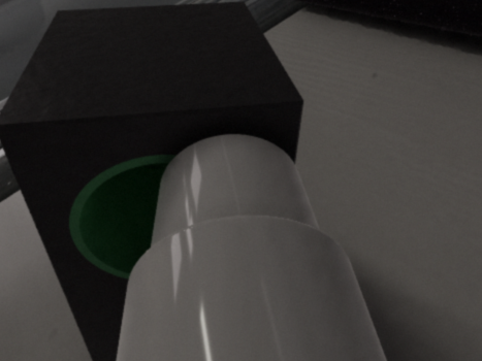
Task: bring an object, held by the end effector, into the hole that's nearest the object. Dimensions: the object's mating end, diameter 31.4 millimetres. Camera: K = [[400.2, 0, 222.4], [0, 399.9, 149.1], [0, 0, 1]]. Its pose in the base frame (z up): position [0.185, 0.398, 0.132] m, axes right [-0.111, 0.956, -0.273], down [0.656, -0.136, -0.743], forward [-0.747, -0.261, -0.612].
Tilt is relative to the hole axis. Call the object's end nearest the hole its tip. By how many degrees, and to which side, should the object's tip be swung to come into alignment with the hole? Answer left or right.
5.0 degrees, left
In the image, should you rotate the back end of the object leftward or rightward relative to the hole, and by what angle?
Rightward, 5.0°
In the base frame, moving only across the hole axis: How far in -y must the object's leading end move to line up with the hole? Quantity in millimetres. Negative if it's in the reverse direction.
14.5
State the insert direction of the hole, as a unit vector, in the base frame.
[-0.97, -0.26, 0.00]
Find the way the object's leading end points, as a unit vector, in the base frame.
[-0.98, -0.17, 0.00]
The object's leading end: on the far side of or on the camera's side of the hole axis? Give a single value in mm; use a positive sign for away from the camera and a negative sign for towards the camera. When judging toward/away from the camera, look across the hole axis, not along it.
-10.2
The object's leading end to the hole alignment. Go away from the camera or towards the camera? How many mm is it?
Away, 10.2 mm
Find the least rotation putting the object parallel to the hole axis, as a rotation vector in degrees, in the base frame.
[0, 0, 5]
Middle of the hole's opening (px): (165, 226)
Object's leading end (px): (229, 186)
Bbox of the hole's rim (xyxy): [79, 163, 245, 276]
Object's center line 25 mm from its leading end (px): (243, 316)
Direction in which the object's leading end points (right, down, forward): [-0.06, -0.62, 0.78]
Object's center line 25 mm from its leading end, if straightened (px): (259, 312)
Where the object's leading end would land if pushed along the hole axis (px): (228, 179)
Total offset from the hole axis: 16.6 mm
